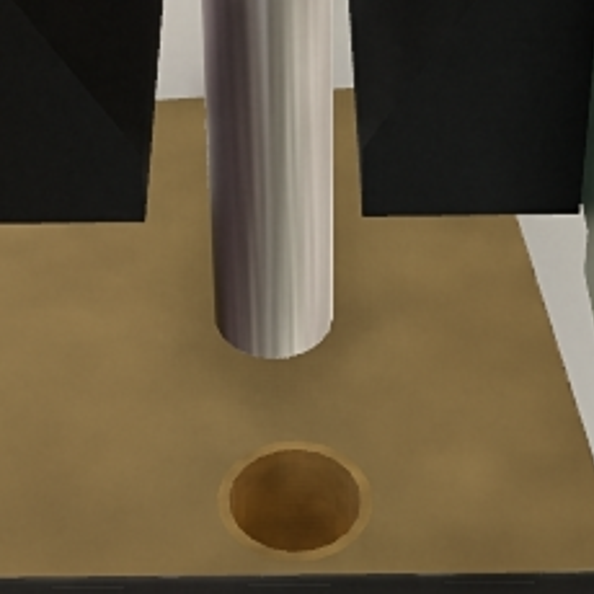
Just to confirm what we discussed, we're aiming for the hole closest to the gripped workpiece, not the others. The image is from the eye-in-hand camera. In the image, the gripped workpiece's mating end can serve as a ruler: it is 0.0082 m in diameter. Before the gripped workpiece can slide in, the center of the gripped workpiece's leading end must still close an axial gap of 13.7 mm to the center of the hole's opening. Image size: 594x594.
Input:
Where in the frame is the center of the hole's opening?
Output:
(295, 499)

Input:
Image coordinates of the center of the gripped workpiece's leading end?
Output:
(273, 319)

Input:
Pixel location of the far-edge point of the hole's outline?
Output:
(294, 449)

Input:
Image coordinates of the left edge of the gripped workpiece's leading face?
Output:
(214, 320)

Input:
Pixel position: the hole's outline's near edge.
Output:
(295, 552)

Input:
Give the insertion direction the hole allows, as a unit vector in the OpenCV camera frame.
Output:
[0.01, 0.86, 0.51]

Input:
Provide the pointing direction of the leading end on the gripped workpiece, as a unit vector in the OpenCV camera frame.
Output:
[0.02, 0.86, 0.51]

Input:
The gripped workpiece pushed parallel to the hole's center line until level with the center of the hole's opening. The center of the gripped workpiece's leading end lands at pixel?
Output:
(275, 461)

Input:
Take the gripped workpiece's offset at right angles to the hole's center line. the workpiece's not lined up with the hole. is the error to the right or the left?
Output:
to the left

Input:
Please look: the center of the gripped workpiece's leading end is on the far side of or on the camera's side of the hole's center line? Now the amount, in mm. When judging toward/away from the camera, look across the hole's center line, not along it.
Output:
4 mm to the far side

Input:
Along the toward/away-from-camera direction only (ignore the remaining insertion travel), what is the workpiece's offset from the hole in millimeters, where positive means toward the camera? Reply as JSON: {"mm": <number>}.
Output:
{"mm": -4}

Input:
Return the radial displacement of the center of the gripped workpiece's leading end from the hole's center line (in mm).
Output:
4
